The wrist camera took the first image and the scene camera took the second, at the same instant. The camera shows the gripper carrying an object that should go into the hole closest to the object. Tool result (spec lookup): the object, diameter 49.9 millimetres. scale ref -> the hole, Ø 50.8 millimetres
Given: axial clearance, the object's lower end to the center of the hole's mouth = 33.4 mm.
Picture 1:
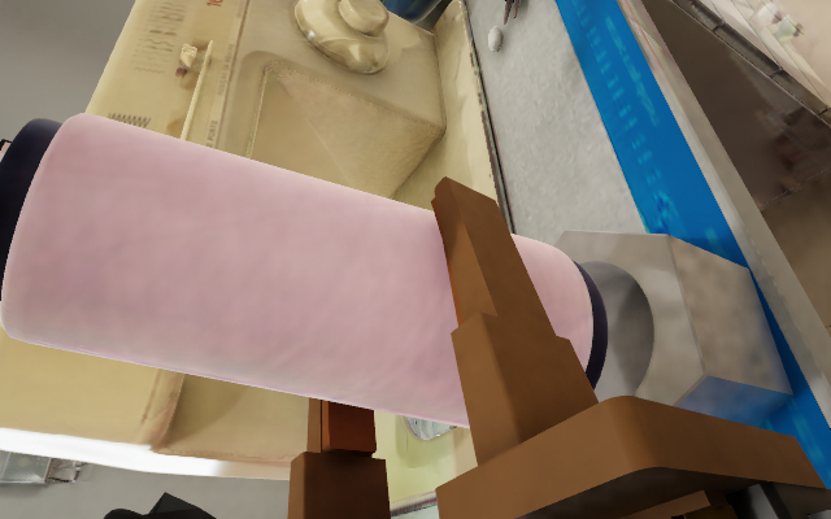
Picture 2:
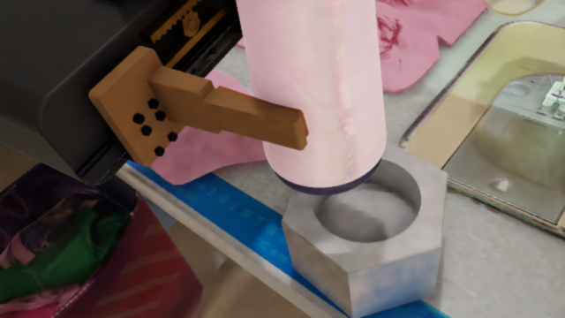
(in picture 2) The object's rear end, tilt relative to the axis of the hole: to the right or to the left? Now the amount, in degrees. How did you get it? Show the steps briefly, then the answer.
Leading end at (325, 152)
50 mm back along its center line: (312, 53)
If it were straight, that would be at (312, 52)
The difference has a component of 0.2 px to the left
At about 2.9 px/mm, that's 0.2 / 2.9 = 0.1 mm
Its rear end leans asin(0.1 / 50) = 0° that way
Answer: 0°
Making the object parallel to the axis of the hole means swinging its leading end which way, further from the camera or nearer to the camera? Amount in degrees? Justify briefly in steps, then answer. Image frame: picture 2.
If it were straight, the object would be seen about 44° from end-on
It's seen about 43° from end-on
Its rear end leans 44 - 43 = 1° nearer to the camera, so its leading end points further from the camera
Answer: nearer, 1°
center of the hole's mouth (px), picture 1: (582, 337)
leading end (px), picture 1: (535, 339)
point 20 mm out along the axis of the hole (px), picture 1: (537, 325)
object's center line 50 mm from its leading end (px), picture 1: (368, 300)
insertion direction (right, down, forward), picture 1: [0.85, 0.24, 0.46]
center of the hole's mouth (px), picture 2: (365, 196)
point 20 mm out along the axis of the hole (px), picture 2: (363, 168)
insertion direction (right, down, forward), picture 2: [0.16, 0.68, 0.72]
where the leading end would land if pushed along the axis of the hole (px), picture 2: (332, 200)
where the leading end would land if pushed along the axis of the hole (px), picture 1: (618, 358)
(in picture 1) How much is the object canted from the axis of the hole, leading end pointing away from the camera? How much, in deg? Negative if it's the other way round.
0
